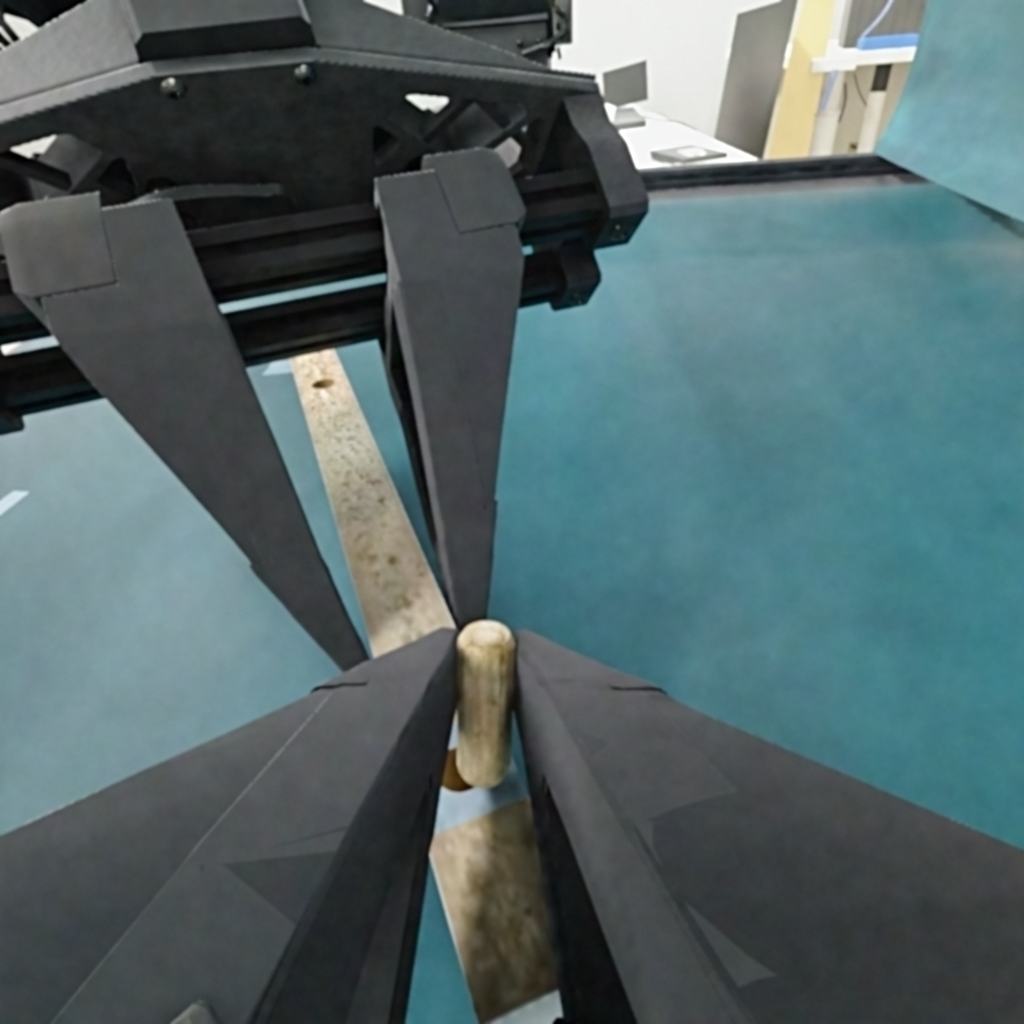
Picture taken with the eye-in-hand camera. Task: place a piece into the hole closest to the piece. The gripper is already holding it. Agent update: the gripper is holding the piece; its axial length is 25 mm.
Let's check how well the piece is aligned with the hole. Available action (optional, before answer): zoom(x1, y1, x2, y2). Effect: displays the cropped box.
zoom(340, 560, 680, 900)
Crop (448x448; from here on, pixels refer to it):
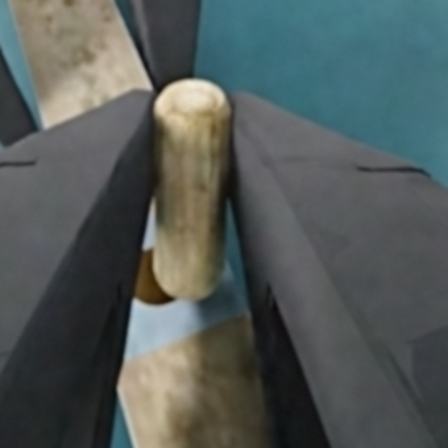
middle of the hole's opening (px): (159, 275)
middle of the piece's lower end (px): (189, 279)
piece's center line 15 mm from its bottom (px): (191, 174)
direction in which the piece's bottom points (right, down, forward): [-0.03, 0.92, 0.40]
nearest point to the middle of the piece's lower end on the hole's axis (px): (156, 261)
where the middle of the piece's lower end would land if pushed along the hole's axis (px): (192, 293)

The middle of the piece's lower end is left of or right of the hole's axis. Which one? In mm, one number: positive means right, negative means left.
3.4

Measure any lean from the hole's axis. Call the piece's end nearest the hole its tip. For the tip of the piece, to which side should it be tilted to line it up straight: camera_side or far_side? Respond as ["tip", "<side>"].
["tip", "far_side"]

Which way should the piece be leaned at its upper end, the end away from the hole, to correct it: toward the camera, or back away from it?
Toward the camera

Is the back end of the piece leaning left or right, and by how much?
Right, 8°

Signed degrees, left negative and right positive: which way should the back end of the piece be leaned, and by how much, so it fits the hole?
-8°

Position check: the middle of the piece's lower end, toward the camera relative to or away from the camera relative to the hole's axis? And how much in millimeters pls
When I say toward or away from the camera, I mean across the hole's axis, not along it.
3.3 mm toward

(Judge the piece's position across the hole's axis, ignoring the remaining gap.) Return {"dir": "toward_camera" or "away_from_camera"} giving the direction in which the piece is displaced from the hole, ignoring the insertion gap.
{"dir": "toward_camera"}
